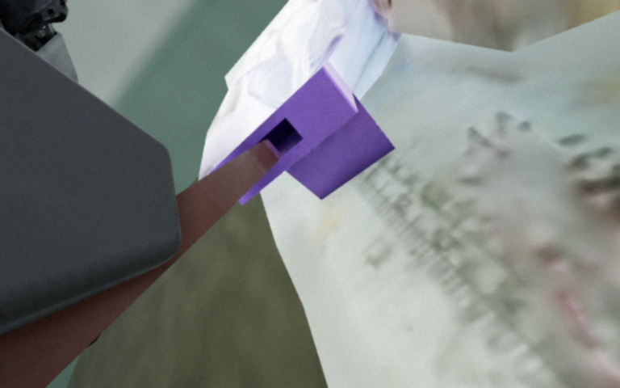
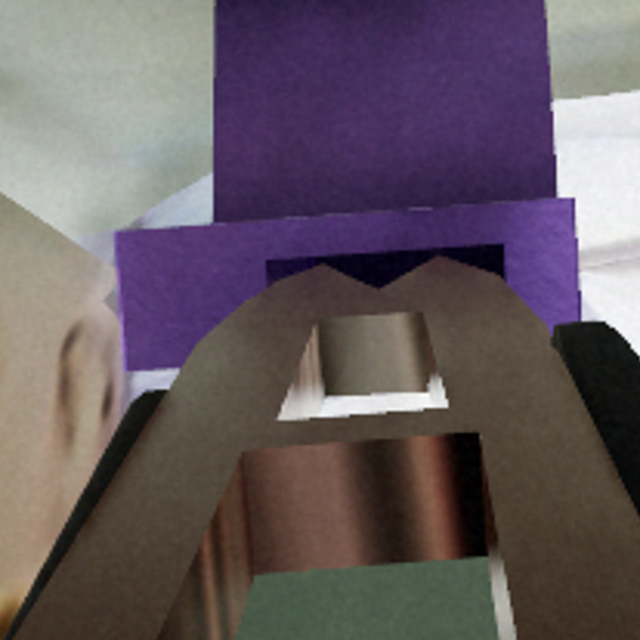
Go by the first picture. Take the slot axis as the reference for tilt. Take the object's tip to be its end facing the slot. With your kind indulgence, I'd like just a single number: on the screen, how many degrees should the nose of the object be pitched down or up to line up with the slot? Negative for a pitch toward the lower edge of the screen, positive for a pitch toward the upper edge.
+2°

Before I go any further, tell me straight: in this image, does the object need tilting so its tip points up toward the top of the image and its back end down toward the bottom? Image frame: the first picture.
Yes

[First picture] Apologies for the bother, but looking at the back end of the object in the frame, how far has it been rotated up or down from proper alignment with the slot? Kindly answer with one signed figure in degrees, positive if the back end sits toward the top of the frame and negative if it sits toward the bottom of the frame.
+2°

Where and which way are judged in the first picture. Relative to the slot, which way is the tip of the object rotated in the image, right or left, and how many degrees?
Right, 8 degrees

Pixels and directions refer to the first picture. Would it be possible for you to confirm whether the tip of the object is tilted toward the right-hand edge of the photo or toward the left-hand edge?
It is tilted toward the right-hand edge.
